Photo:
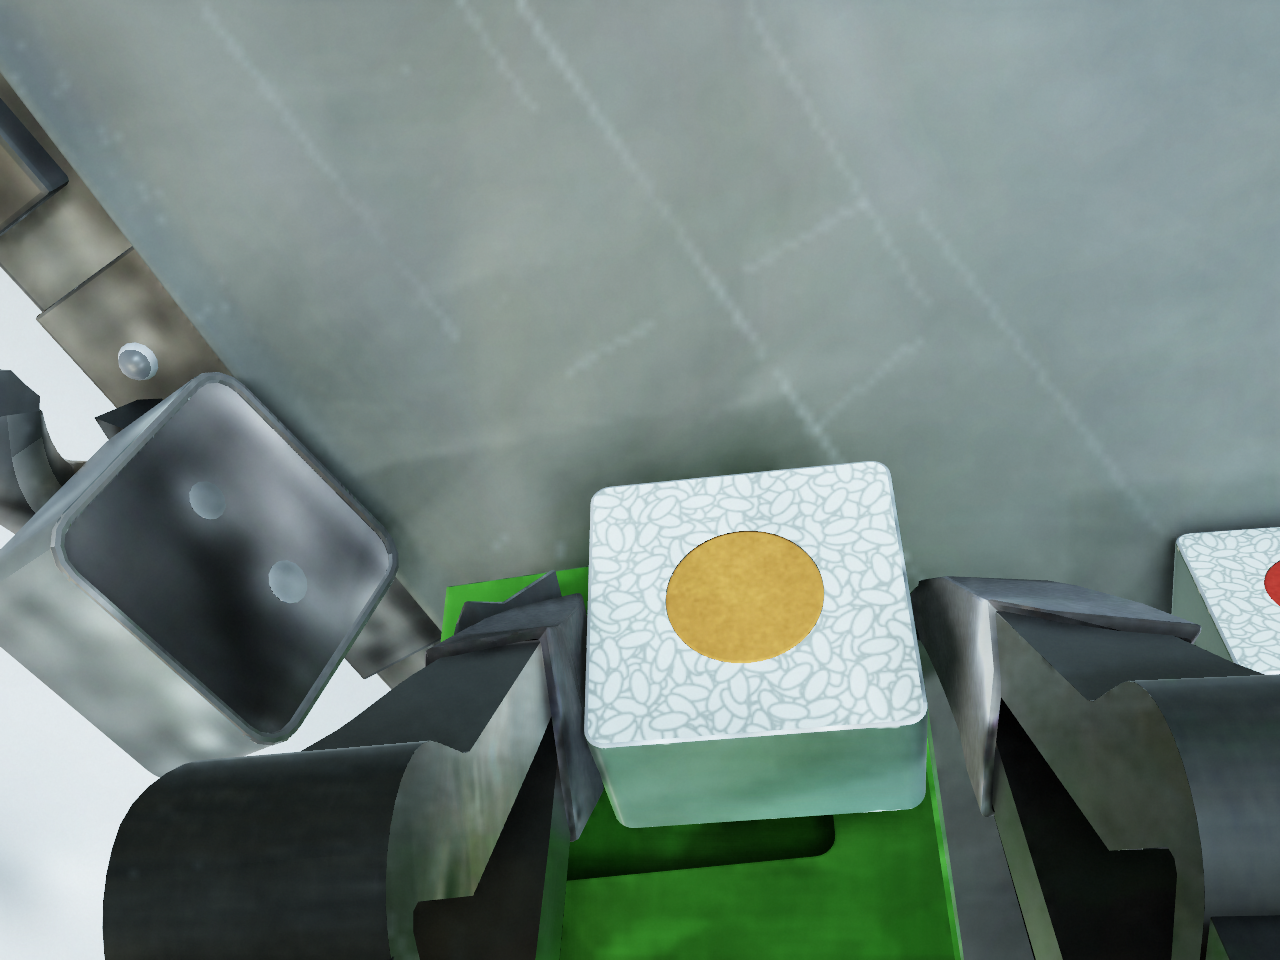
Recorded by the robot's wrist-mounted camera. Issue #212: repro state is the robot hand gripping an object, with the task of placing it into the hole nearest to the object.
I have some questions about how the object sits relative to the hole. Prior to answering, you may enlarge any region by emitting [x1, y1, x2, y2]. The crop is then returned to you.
[500, 200, 1260, 960]
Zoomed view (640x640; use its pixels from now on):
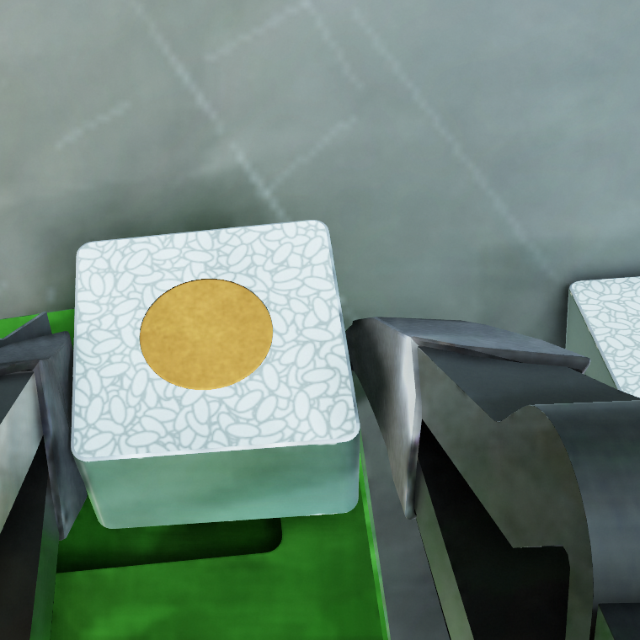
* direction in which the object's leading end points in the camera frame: [0.15, 0.63, 0.76]
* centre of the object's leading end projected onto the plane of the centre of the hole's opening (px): (223, 423)
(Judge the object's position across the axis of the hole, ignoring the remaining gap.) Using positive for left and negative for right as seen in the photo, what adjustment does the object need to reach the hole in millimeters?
+12 mm
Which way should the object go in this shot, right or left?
It should go left.
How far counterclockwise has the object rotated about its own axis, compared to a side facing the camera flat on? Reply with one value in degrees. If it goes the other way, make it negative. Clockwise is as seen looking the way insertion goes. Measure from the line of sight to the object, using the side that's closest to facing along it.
-5
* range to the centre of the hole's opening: 17.5 cm
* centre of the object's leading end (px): (219, 409)
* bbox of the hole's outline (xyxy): [26, 329, 283, 576]
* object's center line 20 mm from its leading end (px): (207, 336)
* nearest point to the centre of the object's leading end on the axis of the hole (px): (143, 434)
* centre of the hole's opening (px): (149, 447)
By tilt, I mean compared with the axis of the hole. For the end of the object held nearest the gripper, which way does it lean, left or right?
right
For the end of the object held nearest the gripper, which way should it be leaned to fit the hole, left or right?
left
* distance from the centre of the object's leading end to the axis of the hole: 12 mm
